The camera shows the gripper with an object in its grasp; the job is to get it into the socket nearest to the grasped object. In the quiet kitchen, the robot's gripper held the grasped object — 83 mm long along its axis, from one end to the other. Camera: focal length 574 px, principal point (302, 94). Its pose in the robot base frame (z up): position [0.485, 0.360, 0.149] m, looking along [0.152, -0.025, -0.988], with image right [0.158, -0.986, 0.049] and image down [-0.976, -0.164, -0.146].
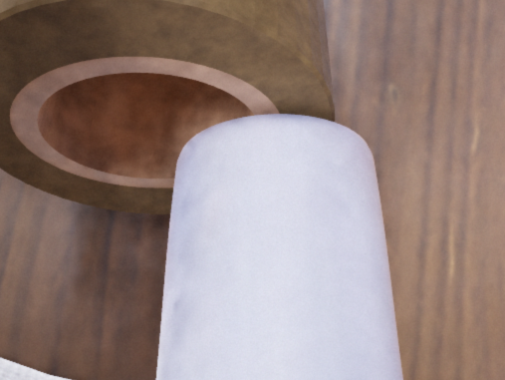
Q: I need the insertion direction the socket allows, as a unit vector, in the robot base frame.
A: [0.85, 0.16, -0.49]

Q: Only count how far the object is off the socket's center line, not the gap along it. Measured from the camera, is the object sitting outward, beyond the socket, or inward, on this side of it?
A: Outward

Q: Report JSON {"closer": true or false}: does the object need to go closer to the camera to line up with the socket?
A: {"closer": true}

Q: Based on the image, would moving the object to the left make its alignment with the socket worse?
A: No

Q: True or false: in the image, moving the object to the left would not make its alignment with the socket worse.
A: True

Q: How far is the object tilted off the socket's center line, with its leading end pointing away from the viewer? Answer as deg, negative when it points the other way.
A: 0

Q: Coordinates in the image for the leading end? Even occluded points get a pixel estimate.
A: (276, 159)

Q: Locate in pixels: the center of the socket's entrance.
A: (151, 132)

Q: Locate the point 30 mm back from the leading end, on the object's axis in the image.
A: (279, 331)

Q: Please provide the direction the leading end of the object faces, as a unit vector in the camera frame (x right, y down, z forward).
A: [-0.05, -0.78, 0.62]

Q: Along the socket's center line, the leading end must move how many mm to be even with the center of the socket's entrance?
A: 0.4 mm

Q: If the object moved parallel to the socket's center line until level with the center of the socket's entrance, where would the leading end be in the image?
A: (275, 158)
